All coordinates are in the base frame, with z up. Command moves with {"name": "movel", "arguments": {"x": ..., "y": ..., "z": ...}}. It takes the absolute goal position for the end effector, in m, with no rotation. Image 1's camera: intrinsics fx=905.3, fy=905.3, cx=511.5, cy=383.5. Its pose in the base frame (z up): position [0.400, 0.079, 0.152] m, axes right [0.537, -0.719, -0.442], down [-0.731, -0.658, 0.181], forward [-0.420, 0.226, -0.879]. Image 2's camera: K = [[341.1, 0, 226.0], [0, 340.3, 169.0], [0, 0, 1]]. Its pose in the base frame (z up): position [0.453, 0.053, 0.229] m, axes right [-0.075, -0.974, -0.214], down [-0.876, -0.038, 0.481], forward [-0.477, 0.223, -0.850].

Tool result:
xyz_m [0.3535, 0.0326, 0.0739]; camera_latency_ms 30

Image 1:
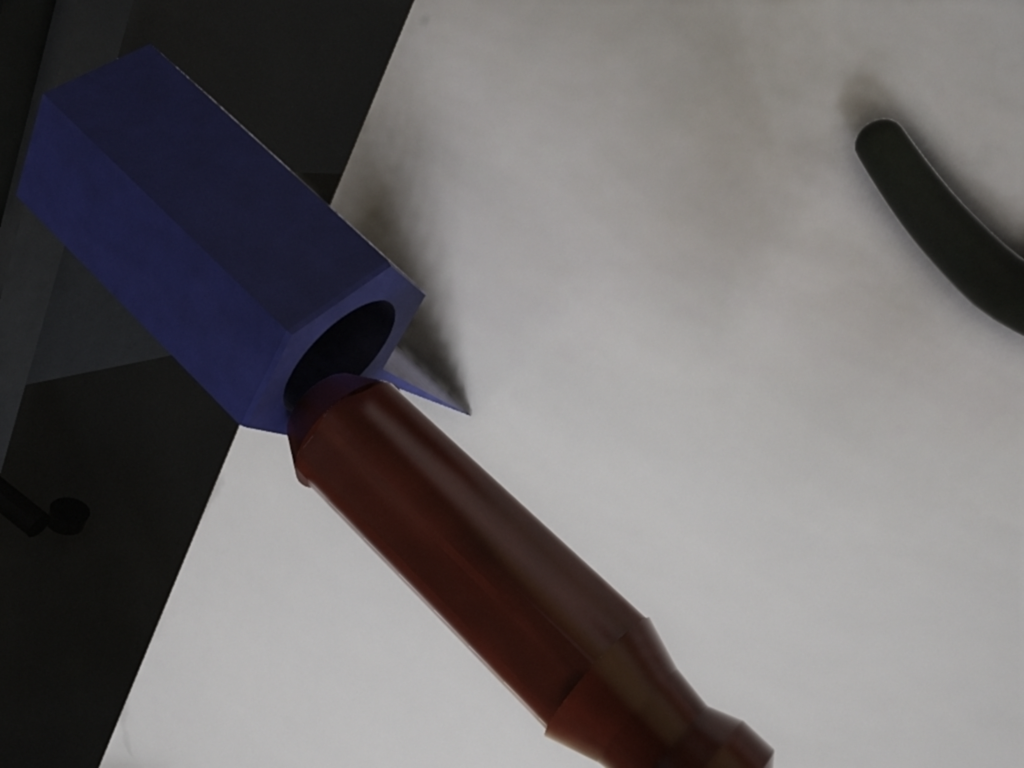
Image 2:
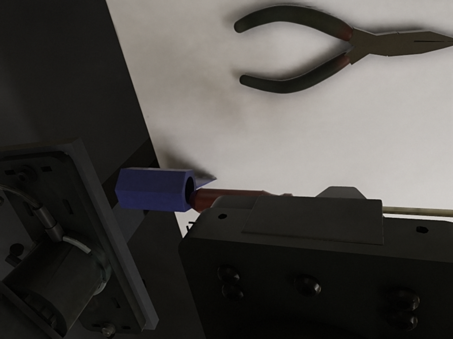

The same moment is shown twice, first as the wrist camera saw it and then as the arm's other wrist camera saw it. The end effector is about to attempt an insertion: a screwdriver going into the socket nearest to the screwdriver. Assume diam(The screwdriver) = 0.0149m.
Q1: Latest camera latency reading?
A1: 30 ms
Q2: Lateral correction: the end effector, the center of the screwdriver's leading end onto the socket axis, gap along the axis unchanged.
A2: {"name": "movel", "arguments": {"x": 0.3595, "y": 0.0326, "z": 0.0730}}
